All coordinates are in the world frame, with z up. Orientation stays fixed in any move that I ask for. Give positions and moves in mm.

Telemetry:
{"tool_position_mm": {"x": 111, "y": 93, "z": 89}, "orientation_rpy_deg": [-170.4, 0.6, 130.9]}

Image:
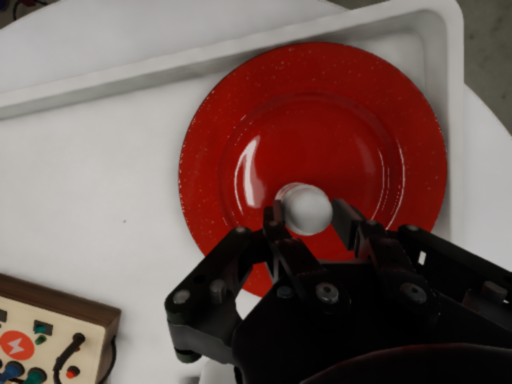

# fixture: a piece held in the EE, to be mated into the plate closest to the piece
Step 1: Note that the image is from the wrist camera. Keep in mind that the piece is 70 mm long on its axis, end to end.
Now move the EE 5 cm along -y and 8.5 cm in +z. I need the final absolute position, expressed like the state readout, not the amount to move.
{"x": 111, "y": 43, "z": 174}
